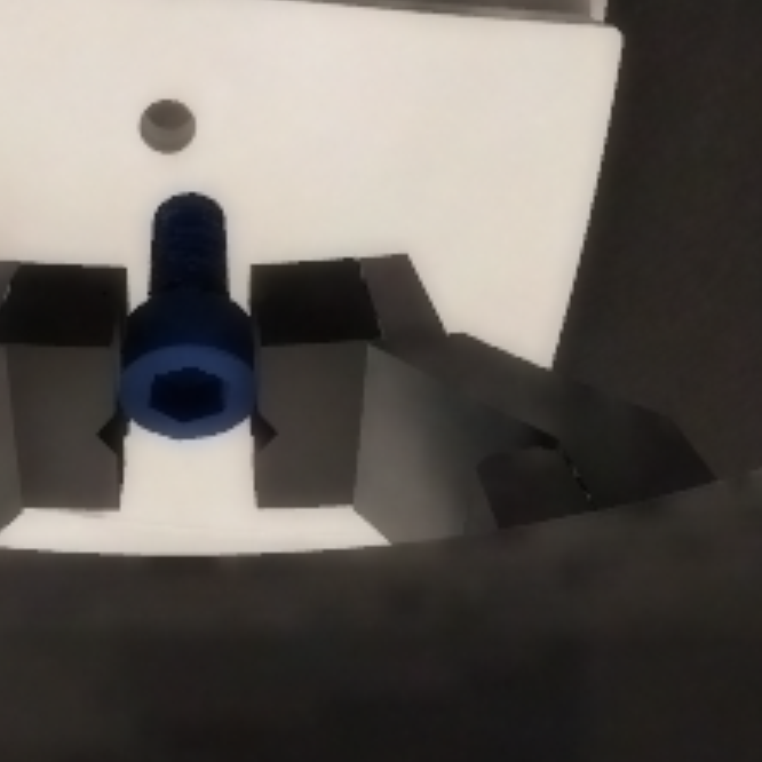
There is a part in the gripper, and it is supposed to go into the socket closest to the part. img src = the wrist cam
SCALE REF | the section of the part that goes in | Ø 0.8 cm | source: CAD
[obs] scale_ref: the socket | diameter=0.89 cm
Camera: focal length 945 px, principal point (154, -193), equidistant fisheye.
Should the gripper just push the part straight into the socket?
No. Swing the part's rear end 13° nearer to the camera, pivoting on its leading end. Move the part 3.4 mm to the left and 2.8 mm further from the camera. Then push it straight in.
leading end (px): (189, 219)
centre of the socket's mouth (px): (167, 126)
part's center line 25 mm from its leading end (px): (188, 370)
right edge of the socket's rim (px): (195, 127)
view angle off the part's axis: 35°
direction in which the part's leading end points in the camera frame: [0.03, -0.17, 0.99]
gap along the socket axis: 47.1 mm
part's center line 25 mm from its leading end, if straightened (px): (188, 321)
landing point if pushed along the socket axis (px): (189, 110)
